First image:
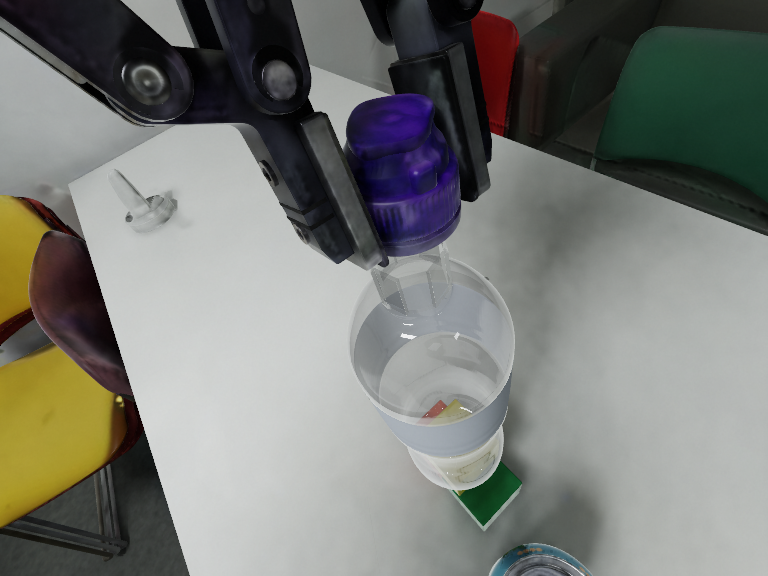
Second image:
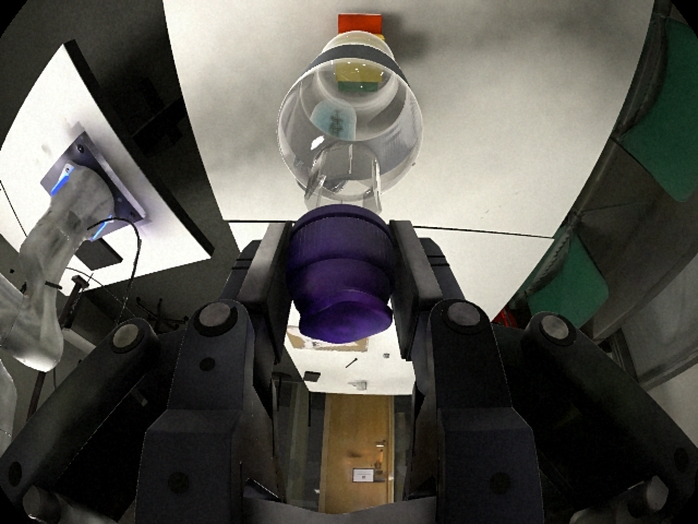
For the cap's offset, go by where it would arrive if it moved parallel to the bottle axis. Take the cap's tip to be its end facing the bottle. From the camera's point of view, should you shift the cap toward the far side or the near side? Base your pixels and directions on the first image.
The far side
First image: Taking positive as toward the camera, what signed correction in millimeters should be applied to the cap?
-2 mm
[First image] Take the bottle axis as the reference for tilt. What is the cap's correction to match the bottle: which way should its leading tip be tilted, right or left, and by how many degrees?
Right, 3 degrees
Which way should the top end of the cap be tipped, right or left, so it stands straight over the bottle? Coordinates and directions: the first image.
It should be tipped left.
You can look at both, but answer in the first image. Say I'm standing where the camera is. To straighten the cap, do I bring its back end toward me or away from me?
Toward
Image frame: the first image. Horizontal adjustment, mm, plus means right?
-1 mm
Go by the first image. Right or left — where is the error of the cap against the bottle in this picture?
Right
